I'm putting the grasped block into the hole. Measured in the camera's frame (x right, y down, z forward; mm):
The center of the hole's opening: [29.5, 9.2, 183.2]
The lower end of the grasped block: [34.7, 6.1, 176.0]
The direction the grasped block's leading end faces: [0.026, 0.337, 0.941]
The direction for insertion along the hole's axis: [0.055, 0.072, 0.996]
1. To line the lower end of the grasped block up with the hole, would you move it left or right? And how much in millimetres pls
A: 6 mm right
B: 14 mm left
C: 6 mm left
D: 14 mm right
C
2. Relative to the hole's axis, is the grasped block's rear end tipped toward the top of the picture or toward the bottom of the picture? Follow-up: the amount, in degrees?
up, 15.5 deg
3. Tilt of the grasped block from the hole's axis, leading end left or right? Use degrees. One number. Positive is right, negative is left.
-1.6
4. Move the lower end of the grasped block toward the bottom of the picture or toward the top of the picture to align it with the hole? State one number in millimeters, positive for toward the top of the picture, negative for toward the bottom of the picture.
-3
